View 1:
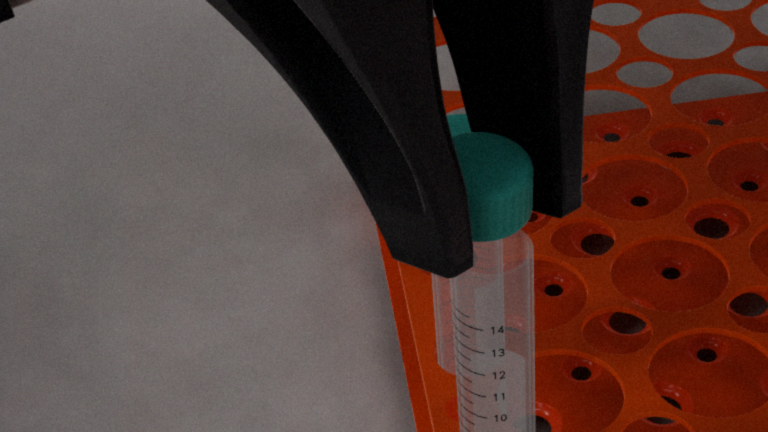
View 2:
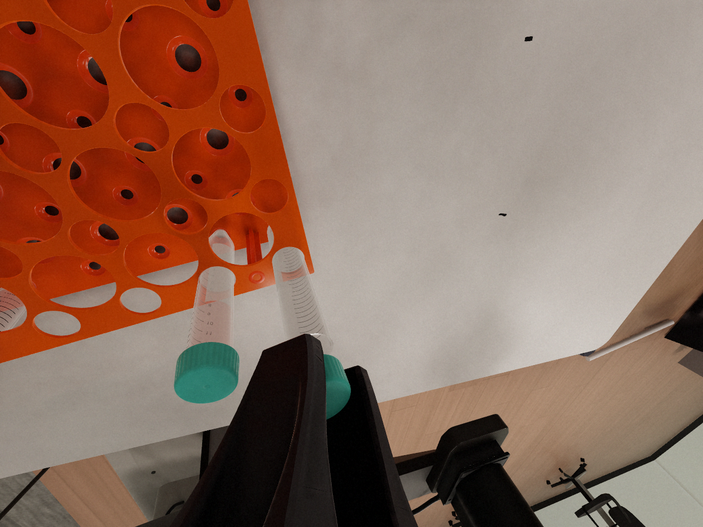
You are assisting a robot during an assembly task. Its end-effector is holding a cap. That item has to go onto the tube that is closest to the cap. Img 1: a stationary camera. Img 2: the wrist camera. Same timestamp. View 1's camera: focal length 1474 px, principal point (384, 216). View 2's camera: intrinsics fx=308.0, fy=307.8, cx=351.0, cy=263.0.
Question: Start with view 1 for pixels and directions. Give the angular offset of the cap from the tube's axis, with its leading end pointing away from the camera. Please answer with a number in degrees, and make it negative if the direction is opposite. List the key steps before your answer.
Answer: If it were straight, the cap would be seen about 52° from end-on
It's seen about 48° from end-on
Its back end leans 52 - 48 = 4° nearer to the camera, so its leading end points further from the camera
So: 4

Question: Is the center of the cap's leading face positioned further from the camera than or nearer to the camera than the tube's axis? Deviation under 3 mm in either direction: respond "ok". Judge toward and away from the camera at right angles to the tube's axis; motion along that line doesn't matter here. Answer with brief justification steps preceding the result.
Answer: View 1: leading end at (477, 205), tube at (490, 248)
View 2: leading end at (313, 377), tube at (311, 350)
Let g be the gap along the axis, d the offset away from view 1's camera, and s the offset to the right in view 1
s ≈ -2.2 mm
In view 1 it looks 8.6 mm out along the axis: 0.77 g + 0.64 d = 8.6
In view 2 it looks -1.6 mm across the axis (right is positive): -0.99 d + 0.12 s = -1.6
Solving: g = 10.0 mm, d = 1.3 mm
So: ok

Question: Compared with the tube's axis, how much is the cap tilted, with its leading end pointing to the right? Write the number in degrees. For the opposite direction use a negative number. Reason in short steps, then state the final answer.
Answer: Leading end at (477, 205)
10 mm back along its center line: (480, 165)
If it were straight, that would be at (475, 163)
The difference has a component of 4.6 px to the right
At about 5.3 px/mm, that's 4.6 / 5.3 = 0.9 mm
Its back end leans asin(0.9 / 10) = 5° that way, so its leading end points to the left
So: -5
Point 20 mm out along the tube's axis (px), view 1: (487, 167)
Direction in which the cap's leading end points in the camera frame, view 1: [-0.01, 0.74, 0.68]
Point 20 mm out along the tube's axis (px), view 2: (323, 398)
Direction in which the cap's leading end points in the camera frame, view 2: [-0.37, -0.46, 0.81]
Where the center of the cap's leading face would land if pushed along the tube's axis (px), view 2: (307, 354)
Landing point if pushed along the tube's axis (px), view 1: (479, 244)

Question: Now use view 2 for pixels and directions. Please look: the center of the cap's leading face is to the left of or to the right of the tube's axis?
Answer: Left

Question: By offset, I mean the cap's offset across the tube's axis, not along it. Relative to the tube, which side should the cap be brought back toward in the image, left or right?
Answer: Right
